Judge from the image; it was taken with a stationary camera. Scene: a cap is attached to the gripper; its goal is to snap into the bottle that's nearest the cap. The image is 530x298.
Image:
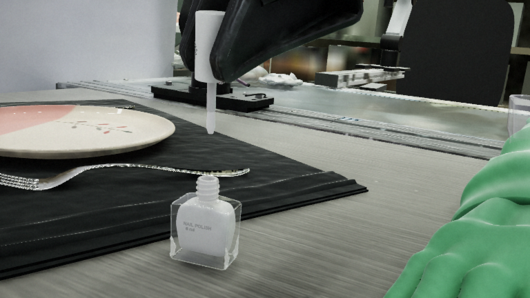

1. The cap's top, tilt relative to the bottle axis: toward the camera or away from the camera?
toward
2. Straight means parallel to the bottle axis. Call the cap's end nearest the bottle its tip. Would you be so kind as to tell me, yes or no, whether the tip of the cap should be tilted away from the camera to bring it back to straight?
No
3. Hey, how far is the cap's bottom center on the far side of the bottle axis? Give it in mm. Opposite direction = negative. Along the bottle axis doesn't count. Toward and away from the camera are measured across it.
-2.1
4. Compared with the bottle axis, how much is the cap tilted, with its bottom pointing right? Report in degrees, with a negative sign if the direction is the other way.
1.4
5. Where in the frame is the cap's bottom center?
x=210, y=133
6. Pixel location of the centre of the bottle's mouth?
x=208, y=178
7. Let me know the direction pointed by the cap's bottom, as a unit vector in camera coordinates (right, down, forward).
[-0.06, 0.93, 0.36]
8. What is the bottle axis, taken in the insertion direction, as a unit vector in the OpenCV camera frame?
[-0.08, 0.97, 0.24]
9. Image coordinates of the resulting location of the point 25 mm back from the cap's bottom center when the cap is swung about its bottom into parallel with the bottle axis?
x=213, y=82
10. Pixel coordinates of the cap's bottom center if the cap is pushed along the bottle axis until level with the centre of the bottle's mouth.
x=208, y=179
